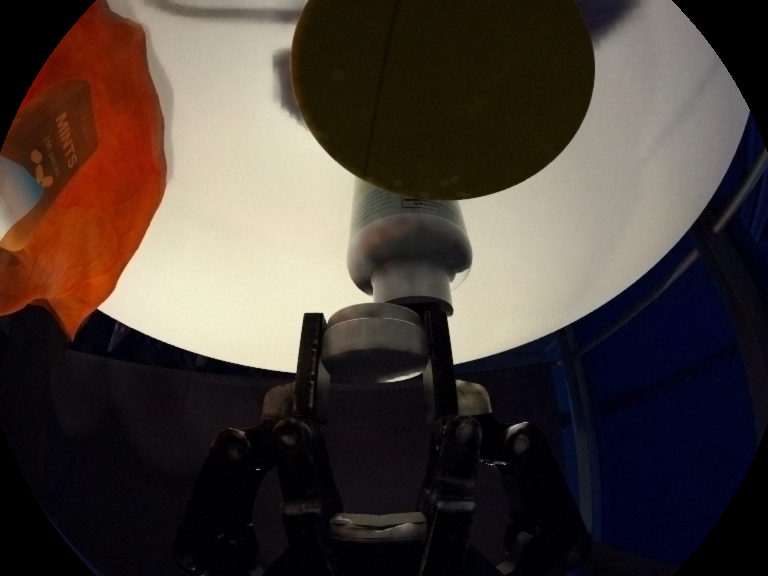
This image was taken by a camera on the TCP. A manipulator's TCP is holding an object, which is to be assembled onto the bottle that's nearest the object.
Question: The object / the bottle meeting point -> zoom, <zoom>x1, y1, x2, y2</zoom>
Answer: <zoom>230, 200, 470, 440</zoom>
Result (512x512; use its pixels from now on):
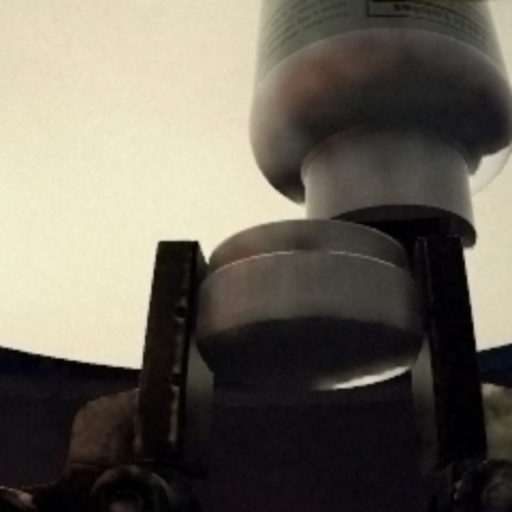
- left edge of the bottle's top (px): (304, 249)
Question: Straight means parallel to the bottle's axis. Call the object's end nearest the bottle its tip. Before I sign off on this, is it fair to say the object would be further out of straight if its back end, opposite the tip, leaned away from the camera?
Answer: No
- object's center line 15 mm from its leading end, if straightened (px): (308, 351)
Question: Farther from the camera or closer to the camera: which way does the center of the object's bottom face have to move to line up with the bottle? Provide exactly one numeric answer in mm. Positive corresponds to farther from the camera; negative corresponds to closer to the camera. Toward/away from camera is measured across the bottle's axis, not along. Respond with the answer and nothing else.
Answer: 0.8
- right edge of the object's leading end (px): (408, 266)
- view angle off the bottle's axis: 64.6°
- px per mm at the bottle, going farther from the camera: 2.3
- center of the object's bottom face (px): (308, 271)
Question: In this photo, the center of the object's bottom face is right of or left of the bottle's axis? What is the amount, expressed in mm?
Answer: left, 15.2 mm
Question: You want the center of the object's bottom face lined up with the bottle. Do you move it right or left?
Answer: right
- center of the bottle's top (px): (391, 246)
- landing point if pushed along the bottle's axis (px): (308, 247)
